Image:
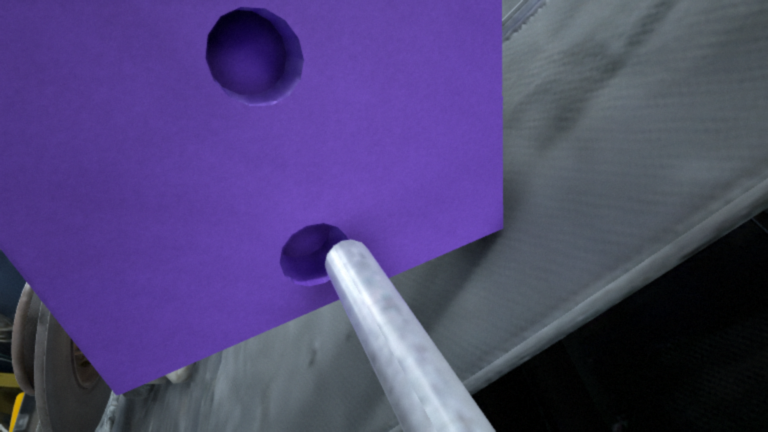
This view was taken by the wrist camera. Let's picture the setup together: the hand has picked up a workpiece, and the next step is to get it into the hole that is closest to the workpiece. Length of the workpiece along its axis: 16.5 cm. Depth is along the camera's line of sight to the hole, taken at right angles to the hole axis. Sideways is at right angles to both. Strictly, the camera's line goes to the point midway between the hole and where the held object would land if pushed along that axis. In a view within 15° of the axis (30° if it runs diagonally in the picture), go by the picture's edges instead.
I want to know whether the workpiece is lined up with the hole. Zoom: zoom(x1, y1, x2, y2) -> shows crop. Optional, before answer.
zoom(250, 142, 540, 432)
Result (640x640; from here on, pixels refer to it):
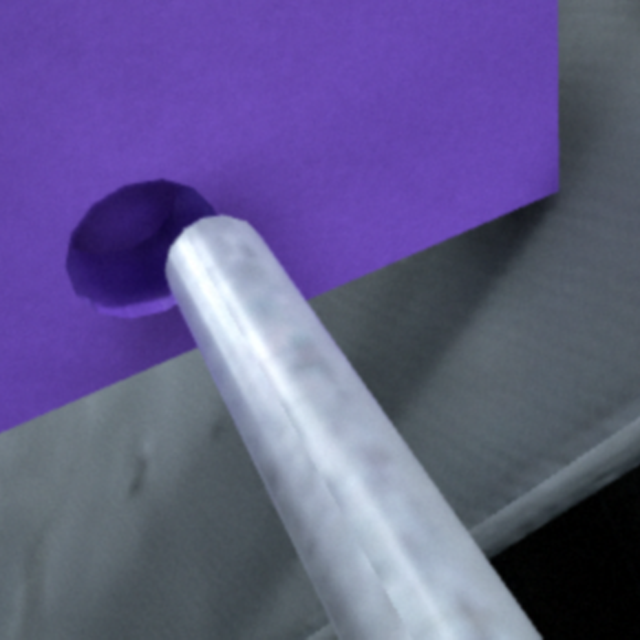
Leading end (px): (210, 253)
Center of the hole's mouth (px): (146, 250)
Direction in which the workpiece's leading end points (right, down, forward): [-0.37, -0.44, 0.82]
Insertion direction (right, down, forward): [-0.42, -0.40, 0.81]
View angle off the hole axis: 34 degrees
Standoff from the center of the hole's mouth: 6.0 mm
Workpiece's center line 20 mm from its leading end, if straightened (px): (307, 388)
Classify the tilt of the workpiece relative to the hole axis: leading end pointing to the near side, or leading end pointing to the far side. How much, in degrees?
0 degrees
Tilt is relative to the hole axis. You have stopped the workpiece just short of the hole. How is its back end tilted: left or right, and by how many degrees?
Left, 4°
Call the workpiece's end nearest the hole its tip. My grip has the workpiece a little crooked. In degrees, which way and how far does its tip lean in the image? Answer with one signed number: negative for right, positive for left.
-4°
